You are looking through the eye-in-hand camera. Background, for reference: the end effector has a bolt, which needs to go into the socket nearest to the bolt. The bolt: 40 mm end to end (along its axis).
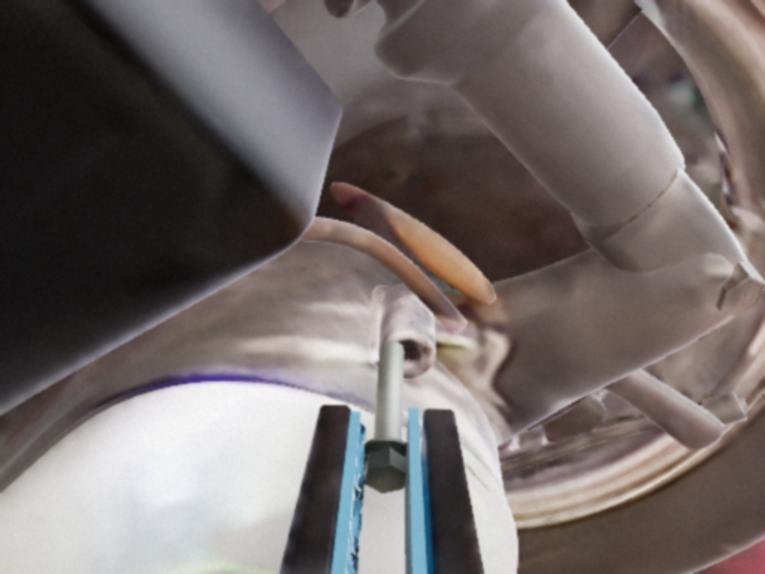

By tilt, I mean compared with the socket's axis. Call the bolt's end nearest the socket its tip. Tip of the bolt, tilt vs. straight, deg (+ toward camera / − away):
6°
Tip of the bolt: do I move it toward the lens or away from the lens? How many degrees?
Away from the lens, 6°
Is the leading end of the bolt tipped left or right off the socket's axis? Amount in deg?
1 degree left
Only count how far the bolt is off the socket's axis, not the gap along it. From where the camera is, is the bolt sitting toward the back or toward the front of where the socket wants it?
front
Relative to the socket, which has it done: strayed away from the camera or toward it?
toward
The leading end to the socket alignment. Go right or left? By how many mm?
3.8 mm right
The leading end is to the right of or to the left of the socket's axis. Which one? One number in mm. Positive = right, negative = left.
-3.8
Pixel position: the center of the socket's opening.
(406, 356)
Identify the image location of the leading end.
(391, 349)
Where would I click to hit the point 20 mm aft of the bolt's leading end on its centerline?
(389, 407)
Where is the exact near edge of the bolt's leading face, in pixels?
(392, 339)
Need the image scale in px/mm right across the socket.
3.9
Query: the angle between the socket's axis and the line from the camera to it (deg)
35
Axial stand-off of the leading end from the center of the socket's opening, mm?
7.1 mm
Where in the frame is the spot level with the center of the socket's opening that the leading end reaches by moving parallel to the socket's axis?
(393, 333)
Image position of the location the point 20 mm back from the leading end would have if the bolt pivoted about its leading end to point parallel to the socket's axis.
(388, 400)
